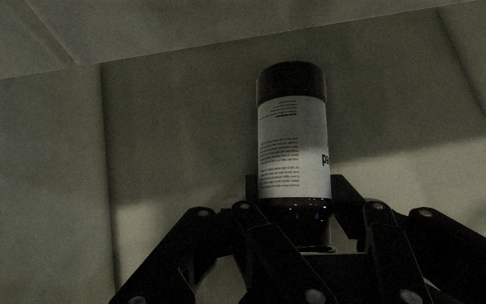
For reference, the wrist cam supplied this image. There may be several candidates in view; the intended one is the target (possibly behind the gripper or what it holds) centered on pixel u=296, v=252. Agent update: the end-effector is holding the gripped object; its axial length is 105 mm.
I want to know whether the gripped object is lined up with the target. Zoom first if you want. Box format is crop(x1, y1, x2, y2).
crop(150, 34, 420, 304)
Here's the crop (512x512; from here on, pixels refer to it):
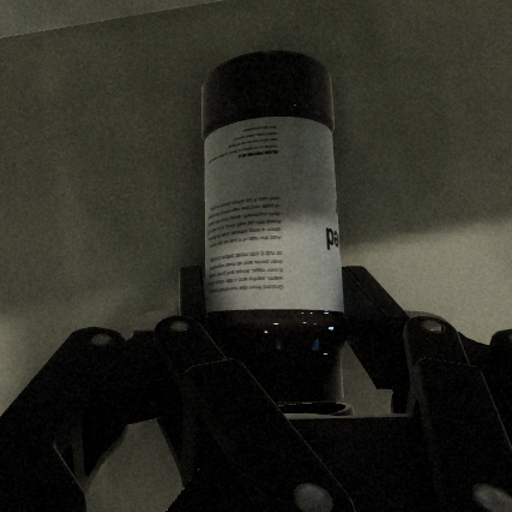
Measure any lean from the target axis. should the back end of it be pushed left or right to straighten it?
left
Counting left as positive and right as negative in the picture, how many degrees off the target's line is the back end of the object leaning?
-8.5°
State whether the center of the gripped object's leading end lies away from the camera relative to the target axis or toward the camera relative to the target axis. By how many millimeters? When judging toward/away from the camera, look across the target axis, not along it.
Unclear from this view: somewhere between 7.0 mm toward and 6.0 mm away. I'd look again from closer, or from another side.
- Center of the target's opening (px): [278, 413]
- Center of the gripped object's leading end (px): [276, 394]
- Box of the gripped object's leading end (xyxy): [212, 389, 343, 401]
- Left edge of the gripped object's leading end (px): [212, 393]
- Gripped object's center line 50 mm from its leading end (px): [270, 234]
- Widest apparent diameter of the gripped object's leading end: 131 px
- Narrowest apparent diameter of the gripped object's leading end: 12 px
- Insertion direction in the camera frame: [0.14, 0.96, -0.25]
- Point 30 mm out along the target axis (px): [260, 315]
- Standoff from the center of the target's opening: 5.7 mm
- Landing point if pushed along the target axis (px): [279, 414]
